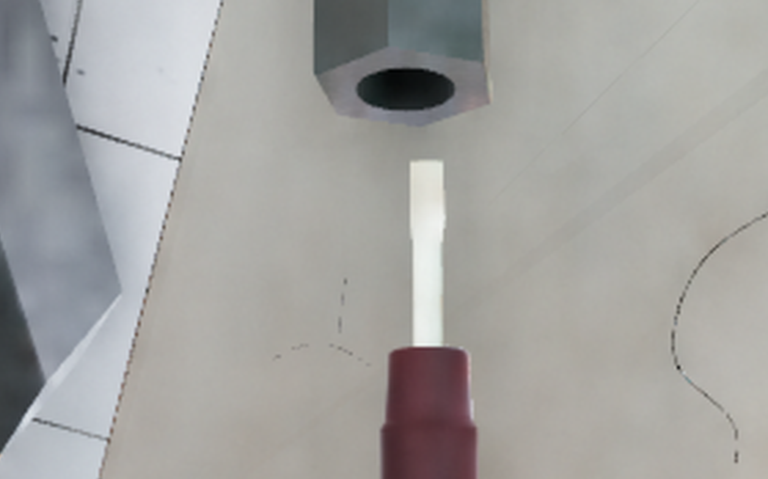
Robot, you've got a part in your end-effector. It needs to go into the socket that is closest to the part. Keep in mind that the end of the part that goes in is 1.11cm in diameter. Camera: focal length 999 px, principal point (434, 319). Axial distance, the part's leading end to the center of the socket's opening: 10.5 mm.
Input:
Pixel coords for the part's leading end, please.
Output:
(426, 162)
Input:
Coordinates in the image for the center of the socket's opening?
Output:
(405, 90)
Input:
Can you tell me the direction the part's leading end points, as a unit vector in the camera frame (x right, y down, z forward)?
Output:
[-0.01, -0.99, 0.13]
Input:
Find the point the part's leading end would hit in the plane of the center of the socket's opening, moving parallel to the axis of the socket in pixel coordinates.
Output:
(424, 78)
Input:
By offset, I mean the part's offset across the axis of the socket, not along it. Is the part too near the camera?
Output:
Yes
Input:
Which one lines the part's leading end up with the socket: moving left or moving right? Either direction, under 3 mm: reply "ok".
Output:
ok
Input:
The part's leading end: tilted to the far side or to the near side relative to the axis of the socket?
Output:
Near side
